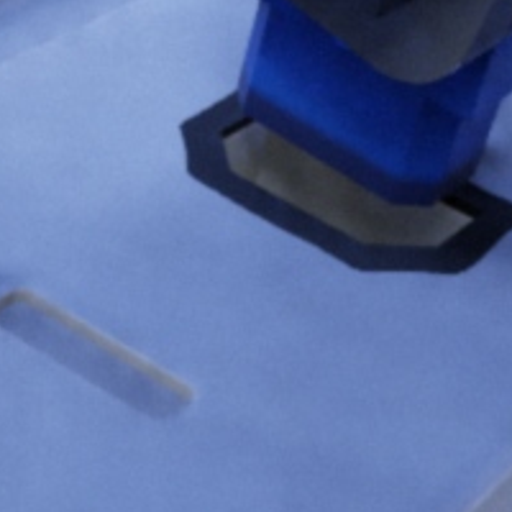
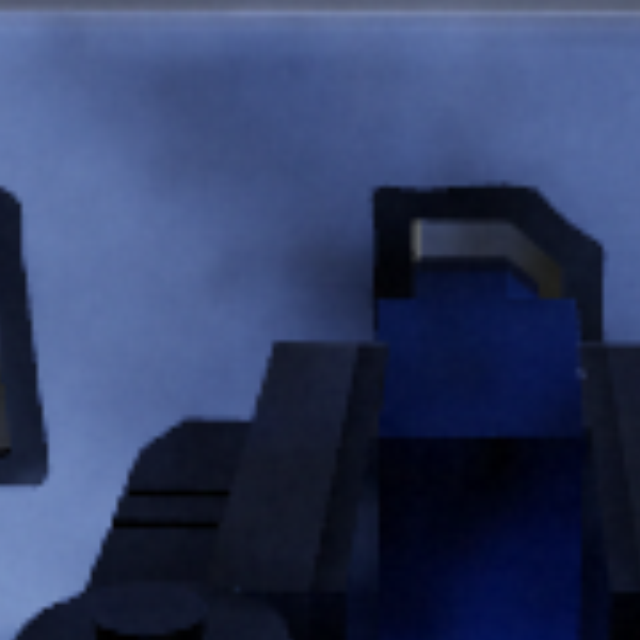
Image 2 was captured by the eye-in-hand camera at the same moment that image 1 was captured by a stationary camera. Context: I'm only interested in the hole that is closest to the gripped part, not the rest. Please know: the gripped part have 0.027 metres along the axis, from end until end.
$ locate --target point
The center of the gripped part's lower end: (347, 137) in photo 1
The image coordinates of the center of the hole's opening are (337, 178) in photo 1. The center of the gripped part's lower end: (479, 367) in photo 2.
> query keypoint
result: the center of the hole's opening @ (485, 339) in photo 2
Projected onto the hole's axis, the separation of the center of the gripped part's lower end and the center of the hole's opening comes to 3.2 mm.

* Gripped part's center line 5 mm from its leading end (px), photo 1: (364, 78)

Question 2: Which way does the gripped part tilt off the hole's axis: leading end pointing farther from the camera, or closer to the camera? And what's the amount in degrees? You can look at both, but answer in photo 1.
Farther, 3 degrees
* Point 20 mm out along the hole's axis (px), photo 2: (479, 518)

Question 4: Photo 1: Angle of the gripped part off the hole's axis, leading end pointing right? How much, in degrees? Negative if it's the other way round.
-4

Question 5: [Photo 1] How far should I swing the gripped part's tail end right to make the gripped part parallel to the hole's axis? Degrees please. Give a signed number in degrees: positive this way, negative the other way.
-4
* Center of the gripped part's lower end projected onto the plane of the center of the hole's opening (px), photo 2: (480, 341)
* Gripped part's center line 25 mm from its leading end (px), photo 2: (479, 577)
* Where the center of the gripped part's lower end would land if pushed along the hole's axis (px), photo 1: (338, 176)

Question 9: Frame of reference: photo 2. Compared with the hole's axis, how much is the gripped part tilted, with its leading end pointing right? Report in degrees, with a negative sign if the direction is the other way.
-1
